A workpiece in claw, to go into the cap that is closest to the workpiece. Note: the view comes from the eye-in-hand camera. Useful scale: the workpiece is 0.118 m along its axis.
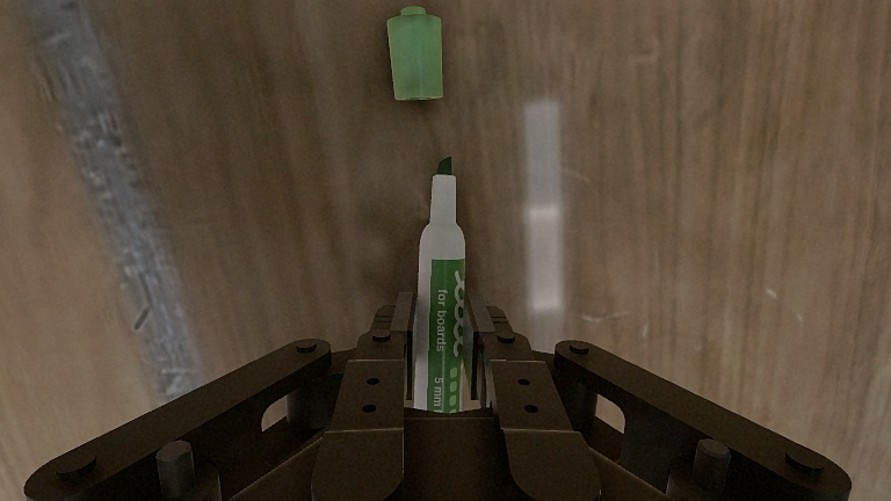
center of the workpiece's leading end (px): (447, 156)
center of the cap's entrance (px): (418, 98)
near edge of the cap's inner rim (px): (418, 97)
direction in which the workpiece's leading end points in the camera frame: [0.03, -1.00, -0.10]
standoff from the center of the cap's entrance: 19.5 mm
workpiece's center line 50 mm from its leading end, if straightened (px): (453, 291)
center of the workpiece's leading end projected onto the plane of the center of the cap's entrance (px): (444, 97)
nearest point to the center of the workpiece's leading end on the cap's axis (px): (422, 158)

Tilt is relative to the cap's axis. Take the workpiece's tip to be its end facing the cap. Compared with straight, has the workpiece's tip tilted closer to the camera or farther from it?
Farther from the camera.

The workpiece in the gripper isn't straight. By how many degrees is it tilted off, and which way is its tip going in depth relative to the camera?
10.5°, tip away from the camera

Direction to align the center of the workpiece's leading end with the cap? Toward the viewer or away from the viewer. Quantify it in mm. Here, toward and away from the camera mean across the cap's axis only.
Can't tell exactly from this view: probably between 8.0 mm toward and 14.0 mm away. I'd look again from closer, or from another side.

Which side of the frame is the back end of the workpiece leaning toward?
Left

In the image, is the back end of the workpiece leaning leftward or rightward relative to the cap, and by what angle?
Leftward, 4.8°
